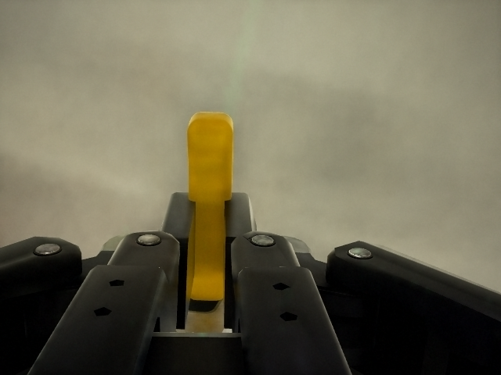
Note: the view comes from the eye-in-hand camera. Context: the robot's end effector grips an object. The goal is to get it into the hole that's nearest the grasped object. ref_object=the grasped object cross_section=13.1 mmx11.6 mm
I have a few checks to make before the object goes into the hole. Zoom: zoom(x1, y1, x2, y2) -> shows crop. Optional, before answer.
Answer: zoom(50, 120, 280, 350)
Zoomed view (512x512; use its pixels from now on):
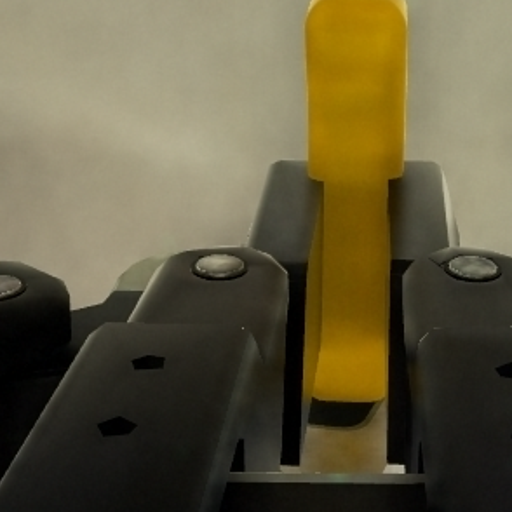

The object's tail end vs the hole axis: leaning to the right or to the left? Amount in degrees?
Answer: Left, 1 deg

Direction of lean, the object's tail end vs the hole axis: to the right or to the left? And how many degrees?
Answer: Left, 1 deg

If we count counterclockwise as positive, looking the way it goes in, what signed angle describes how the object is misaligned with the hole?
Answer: 11°

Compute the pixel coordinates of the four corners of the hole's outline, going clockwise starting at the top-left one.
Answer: (284, 367), (389, 380), (359, 430), (244, 416)

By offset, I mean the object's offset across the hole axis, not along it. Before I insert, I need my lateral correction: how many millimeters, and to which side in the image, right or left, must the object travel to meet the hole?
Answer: 4 mm, left

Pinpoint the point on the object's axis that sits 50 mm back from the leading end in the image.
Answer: (355, 10)

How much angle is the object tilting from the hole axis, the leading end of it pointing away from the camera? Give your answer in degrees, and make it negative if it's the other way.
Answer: +11

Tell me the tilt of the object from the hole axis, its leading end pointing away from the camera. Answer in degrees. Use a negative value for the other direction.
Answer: +11

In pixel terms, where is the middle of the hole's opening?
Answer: (319, 397)

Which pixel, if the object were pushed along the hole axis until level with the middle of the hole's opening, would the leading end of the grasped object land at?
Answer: (350, 395)

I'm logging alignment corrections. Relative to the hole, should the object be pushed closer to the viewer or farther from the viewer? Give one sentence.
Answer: It should be pushed closer to the viewer.

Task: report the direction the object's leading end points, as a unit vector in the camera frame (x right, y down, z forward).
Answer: [-0.04, 0.91, 0.40]

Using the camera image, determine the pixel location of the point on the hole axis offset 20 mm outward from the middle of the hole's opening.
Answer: (323, 247)

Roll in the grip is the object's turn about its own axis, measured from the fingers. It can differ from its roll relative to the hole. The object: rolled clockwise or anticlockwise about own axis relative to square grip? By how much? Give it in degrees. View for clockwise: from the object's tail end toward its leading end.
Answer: Clockwise, 3 deg

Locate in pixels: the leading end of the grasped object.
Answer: (350, 384)
